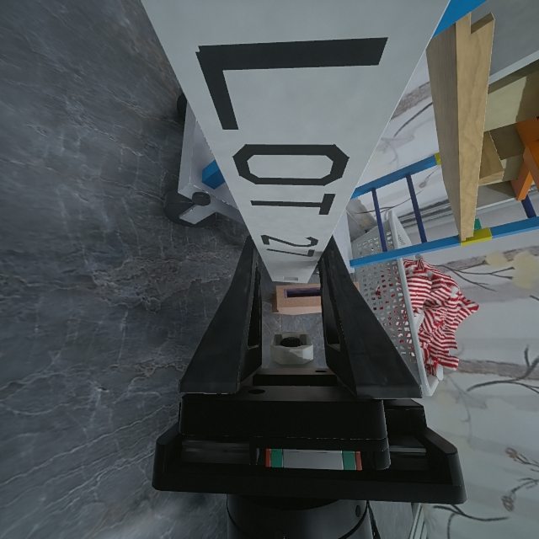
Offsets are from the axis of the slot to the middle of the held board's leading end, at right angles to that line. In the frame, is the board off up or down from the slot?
up
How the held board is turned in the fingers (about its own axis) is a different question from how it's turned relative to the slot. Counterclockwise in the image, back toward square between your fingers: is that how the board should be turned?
Yes
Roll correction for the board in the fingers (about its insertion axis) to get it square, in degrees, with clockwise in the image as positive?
-6°
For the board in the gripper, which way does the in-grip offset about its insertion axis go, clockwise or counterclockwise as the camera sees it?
clockwise
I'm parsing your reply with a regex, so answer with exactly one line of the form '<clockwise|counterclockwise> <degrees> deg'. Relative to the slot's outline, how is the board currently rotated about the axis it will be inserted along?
clockwise 7 deg
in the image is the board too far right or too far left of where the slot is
too far left
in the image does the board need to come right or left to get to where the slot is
right
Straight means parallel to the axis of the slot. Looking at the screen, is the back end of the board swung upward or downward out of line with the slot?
downward
